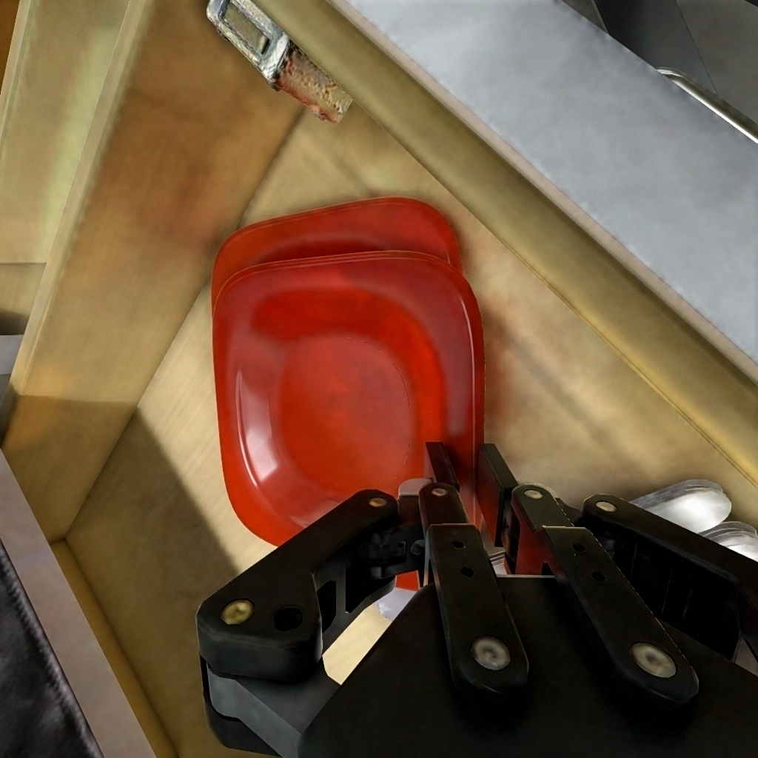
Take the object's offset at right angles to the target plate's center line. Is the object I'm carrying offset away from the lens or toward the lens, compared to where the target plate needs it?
It's offset toward the lens.
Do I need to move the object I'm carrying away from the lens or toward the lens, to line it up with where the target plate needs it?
I need to move it away from the lens.
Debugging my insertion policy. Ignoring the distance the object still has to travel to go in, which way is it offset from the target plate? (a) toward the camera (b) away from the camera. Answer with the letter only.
a
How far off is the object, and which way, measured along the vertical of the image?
27 mm toward the bottom
